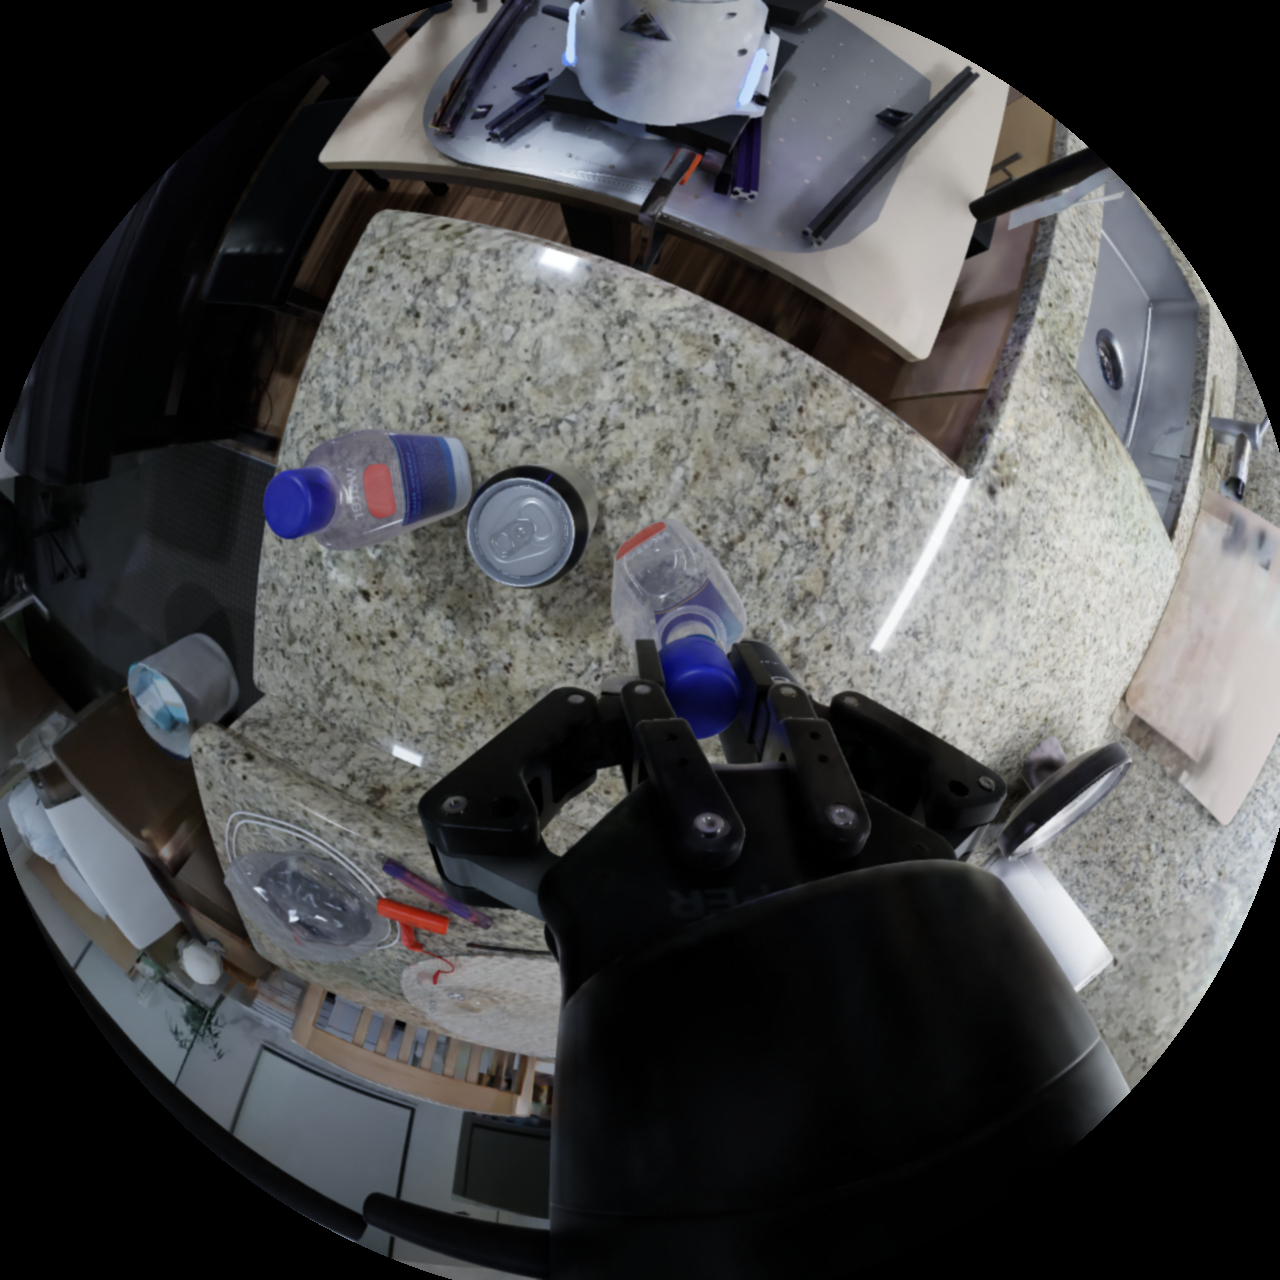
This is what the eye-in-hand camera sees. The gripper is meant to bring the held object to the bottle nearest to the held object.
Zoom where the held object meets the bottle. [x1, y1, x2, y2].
[590, 590, 760, 760]
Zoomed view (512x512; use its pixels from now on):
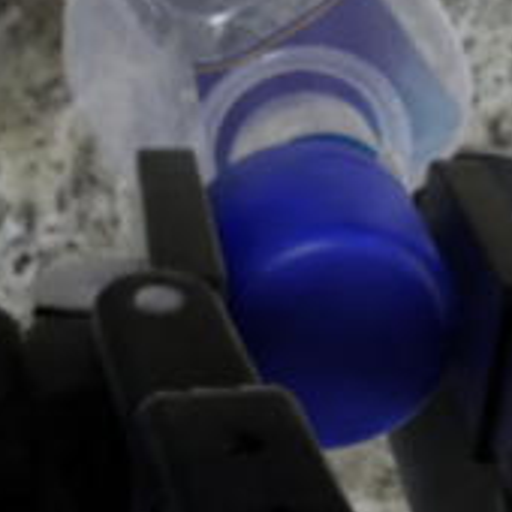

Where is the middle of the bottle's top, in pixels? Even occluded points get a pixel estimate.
x=319, y=208

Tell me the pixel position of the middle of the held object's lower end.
x=300, y=251

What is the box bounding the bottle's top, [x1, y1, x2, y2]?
[226, 120, 411, 291]

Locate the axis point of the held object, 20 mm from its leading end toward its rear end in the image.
x=328, y=336

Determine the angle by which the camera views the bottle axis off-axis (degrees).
26°

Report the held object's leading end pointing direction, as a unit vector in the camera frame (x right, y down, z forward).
[-0.06, -0.41, 0.91]

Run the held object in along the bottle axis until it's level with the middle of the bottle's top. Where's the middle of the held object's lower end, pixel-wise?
x=286, y=206

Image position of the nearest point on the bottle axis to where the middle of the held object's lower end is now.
x=335, y=253

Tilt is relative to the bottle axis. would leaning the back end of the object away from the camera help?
no

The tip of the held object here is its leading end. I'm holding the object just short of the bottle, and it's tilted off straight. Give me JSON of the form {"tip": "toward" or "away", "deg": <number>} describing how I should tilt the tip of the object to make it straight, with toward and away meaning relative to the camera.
{"tip": "away", "deg": 2}

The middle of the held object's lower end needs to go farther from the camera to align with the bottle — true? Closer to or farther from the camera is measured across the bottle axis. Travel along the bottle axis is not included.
yes
